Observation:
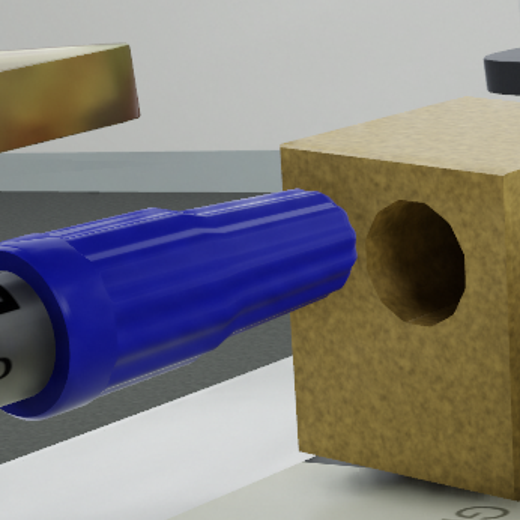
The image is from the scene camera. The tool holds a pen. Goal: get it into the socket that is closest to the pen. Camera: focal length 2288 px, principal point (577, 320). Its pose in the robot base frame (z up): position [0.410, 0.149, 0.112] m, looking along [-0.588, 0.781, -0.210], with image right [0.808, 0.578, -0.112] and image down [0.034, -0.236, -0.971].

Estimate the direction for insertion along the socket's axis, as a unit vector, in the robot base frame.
[0.00, 1.00, 0.00]
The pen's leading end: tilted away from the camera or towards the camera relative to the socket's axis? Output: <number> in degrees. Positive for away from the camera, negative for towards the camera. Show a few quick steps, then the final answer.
Leading end at (321, 240)
30 mm back along its center line: (145, 293)
If it were straight, that would be at (145, 295)
The difference has a component of 1.5 px towards the camera
At about 5.93 px/mm, that's 1.5 / 5.93 = 0.3 mm
Its back end leans asin(0.3 / 30) = 1° that way, so its leading end points away from the camera
So: 1
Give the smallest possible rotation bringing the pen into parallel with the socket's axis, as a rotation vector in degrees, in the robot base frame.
[1, 0, 0]
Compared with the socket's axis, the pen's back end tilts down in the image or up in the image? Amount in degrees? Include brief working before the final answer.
Leading end at (321, 240)
30 mm back along its center line: (145, 293)
If it were straight, that would be at (145, 295)
The difference has a component of 1.9 px up in the image
At about 8.84 px/mm, that's 1.9 / 8.84 = 0.2 mm
Its back end leans asin(0.2 / 30) = 0° that way
So: 0°
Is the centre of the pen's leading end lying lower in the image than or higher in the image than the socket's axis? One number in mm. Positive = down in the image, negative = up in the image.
-6.5
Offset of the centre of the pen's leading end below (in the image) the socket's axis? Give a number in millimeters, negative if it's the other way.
-6.5
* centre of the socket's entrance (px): (414, 263)
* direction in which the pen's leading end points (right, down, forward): [0.57, -0.23, 0.79]
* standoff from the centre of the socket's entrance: 15.5 mm
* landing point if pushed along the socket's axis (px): (400, 215)
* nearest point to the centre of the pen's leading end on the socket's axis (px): (335, 290)
